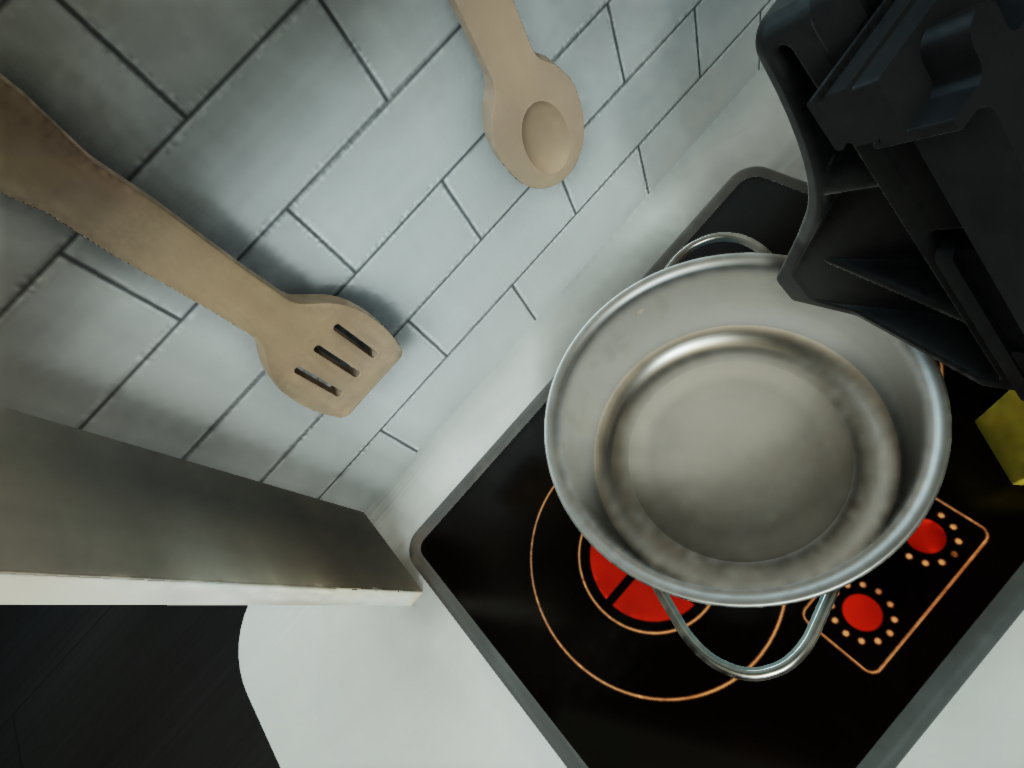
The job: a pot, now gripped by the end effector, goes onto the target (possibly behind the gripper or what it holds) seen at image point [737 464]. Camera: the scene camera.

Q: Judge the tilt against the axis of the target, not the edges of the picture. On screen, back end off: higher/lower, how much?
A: Higher, 2°
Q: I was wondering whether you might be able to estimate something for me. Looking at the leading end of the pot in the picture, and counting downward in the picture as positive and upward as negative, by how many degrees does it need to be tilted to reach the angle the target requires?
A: -2°
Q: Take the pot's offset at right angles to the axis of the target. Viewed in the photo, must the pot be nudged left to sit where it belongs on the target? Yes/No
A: No
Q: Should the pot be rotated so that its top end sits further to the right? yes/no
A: yes
